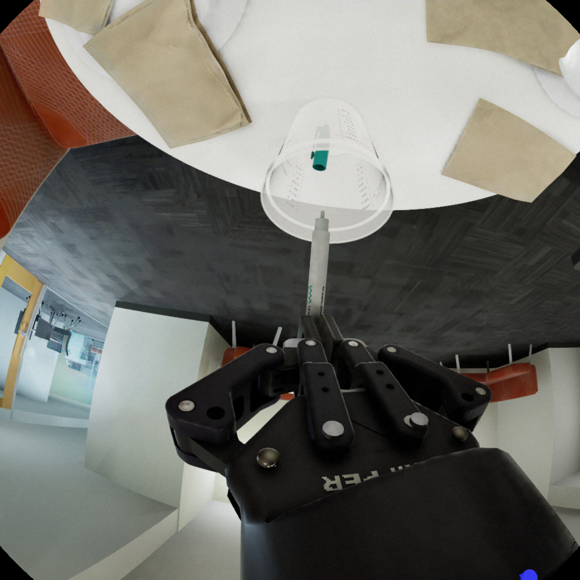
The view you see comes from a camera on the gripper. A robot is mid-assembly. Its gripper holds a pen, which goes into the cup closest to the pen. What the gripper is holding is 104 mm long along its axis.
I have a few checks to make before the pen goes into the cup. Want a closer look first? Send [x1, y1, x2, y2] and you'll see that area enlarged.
[190, 0, 480, 290]
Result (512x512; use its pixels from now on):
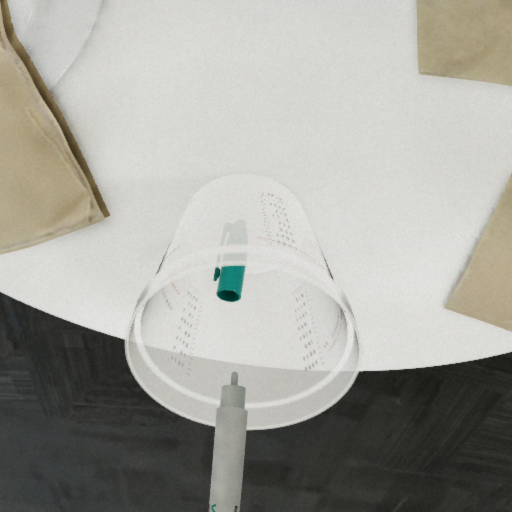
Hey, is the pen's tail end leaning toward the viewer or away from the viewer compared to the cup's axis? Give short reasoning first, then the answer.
If it were straight, the pen would be seen about 47° from end-on
It's seen about 72° from end-on
Its tail end leans 72 - 47 = 25° away from the viewer, so its leading end points toward the viewer
Answer: Away
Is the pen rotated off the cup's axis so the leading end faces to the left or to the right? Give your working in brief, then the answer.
Leading end at (234, 371)
50 mm back along its center line: (224, 502)
If it were straight, that would be at (228, 486)
The difference has a component of 4.0 px to the left
At about 2.9 px/mm, that's 4.0 / 2.9 = 1.4 mm
Its tail end leans asin(1.4 / 50) = 2° that way, so its leading end points to the right
Answer: Right
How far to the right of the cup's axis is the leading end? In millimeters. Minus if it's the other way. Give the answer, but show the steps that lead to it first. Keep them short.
Leading end at (234, 371), cup at (243, 360)
Gap along the axis ≈ 8.6 mm
Pushed straight in, it lands at (235, 355)
Its miss has a component of 7.9 px to the left
Scale that way ≈ 2.54 px/mm
Offset = 7.9 / 2.54 = 3.1 mm
Answer: -3.1
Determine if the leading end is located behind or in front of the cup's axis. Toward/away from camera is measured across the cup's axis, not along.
In front
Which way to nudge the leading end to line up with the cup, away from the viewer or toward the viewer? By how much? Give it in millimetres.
Away, 2.6 mm
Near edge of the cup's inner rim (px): (246, 265)
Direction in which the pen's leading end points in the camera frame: [0.09, -1.00, 0.00]
